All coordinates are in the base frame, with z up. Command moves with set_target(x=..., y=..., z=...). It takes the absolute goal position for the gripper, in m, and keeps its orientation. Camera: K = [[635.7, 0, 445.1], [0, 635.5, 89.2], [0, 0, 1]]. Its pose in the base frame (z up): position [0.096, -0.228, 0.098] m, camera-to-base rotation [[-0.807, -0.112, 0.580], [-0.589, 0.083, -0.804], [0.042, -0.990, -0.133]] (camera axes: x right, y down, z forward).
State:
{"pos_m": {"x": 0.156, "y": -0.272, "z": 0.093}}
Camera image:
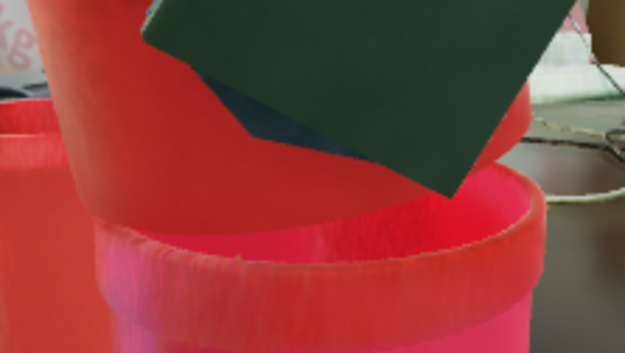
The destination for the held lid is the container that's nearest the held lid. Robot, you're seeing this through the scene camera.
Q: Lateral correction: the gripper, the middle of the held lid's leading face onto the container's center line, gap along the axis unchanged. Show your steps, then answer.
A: Now at {"x": 0.156, "y": -0.272, "z": 0.093}
Move by {"x": -0.005, "y": 0.002, "z": 0.000}
x: 0.156 - 0.005 = 0.151
y: -0.272 + 0.002 = -0.270
z: 0.093 + 0.000 = 0.093
So: set_target(x=0.151, y=-0.270, z=0.093)
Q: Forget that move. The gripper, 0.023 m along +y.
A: set_target(x=0.156, y=-0.249, z=0.093)
